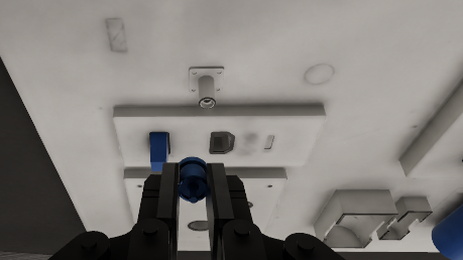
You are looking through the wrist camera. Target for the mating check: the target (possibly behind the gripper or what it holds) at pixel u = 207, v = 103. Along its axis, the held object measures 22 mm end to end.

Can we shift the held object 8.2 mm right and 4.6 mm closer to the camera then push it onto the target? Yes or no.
No. Swing the held object's back end 26° farther from the camera, pivoting on its leading end. Then make that move, and push it straight on.
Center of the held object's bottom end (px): x=192, y=169
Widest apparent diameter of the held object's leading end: 32 px
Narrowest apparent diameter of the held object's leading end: 27 px
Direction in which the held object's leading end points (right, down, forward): [0.04, -0.45, 0.89]
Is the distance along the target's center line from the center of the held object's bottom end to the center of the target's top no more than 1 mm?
No
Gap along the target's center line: 34.6 mm
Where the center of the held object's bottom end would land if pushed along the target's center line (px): x=190, y=110
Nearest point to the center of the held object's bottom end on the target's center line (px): x=210, y=163
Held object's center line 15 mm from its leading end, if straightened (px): x=192, y=200
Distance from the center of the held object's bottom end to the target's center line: 9.4 mm
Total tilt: 26°
